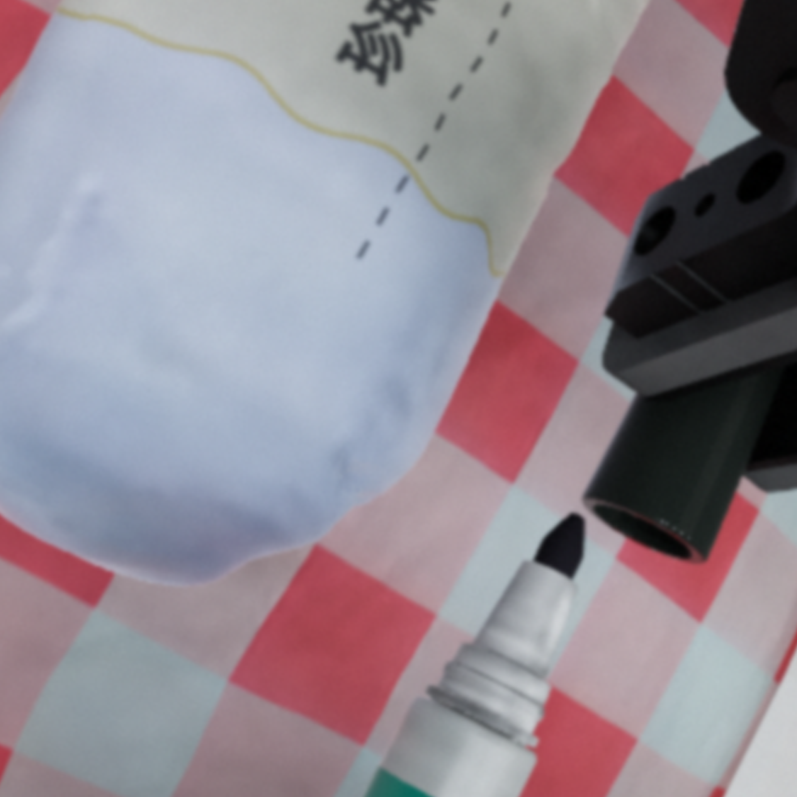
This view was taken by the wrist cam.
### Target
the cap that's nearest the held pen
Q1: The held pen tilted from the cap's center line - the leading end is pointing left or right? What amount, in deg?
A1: Left, 1°

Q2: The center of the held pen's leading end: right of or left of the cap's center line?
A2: Left
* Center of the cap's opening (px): [642, 531]
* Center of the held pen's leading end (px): [578, 515]
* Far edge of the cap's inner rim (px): [636, 540]
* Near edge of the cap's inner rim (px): [649, 522]
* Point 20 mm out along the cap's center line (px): [566, 685]
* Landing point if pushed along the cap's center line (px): [586, 499]
